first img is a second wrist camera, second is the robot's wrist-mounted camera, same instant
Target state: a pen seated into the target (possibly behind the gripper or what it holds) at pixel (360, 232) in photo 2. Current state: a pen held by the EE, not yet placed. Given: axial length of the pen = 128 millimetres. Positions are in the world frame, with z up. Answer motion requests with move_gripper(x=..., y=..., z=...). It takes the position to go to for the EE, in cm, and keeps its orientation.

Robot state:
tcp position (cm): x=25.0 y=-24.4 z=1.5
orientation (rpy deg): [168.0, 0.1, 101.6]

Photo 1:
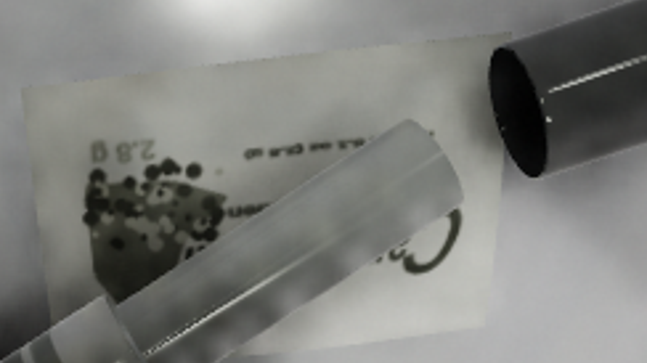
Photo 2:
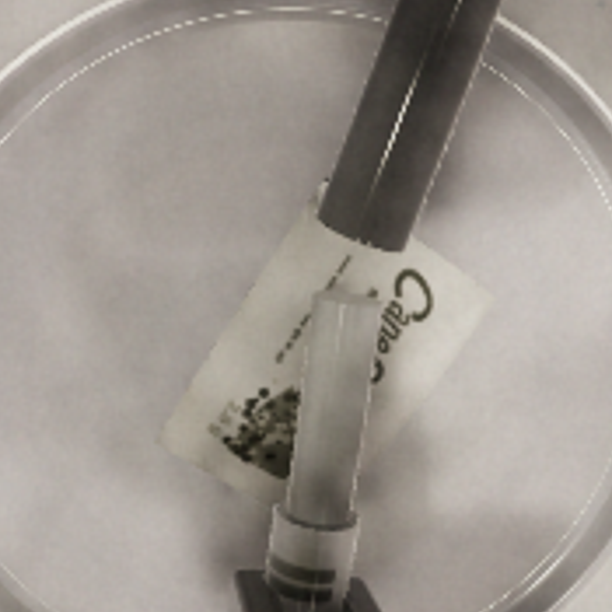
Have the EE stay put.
move_gripper(x=25.0, y=-24.4, z=1.5)
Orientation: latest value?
[168.0, 0.1, 101.6]
